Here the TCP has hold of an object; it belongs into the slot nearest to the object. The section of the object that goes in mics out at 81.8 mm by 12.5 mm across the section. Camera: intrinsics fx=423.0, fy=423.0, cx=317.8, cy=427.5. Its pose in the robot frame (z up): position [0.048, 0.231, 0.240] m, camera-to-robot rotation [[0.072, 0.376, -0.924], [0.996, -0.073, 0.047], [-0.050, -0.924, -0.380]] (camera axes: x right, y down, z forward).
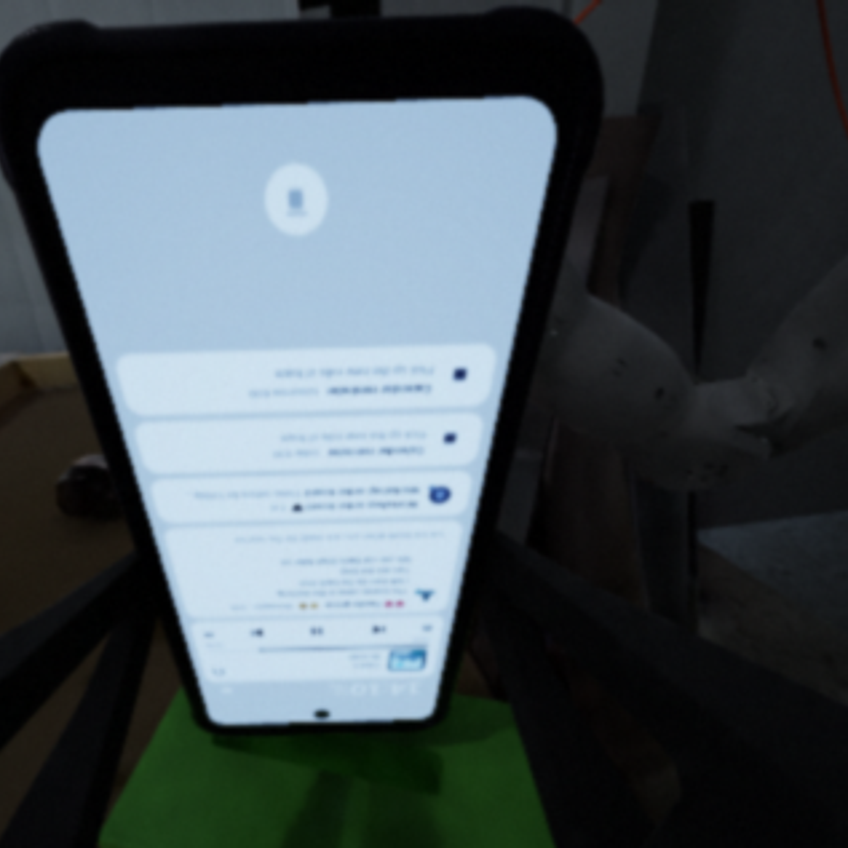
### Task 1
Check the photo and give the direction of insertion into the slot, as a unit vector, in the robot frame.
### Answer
[0.00, 0.00, -1.00]
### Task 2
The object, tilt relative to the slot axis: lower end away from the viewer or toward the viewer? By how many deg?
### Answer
Away, 8°
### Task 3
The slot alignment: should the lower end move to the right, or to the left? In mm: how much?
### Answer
Left, 0.3 mm
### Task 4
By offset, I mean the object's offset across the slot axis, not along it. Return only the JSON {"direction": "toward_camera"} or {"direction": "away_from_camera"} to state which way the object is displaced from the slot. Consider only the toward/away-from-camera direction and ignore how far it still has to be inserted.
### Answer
{"direction": "toward_camera"}
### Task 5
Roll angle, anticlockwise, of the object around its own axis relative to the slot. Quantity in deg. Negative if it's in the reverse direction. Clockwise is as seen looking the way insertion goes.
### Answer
13
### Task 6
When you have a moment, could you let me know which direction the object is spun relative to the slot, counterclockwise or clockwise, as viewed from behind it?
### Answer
Counterclockwise
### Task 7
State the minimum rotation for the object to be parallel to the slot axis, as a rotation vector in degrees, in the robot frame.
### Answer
[1, -8, 0]
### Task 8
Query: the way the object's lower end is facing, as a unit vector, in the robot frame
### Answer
[-0.14, -0.01, -0.99]
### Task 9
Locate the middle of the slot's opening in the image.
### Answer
(323, 748)
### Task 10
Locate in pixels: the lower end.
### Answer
(322, 718)
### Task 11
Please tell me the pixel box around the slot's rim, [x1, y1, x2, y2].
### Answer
[208, 709, 445, 797]
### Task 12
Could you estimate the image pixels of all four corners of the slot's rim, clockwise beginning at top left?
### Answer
(224, 709), (443, 753), (445, 797), (208, 744)
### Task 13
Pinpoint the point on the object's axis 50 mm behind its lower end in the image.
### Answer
(318, 625)
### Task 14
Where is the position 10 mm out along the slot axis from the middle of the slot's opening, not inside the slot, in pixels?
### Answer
(322, 730)
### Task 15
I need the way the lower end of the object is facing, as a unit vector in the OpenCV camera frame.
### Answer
[0.03, 0.86, 0.51]
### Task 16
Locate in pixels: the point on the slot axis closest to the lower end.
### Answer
(321, 713)
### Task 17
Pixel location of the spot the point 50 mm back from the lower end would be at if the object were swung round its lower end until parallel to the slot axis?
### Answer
(314, 604)
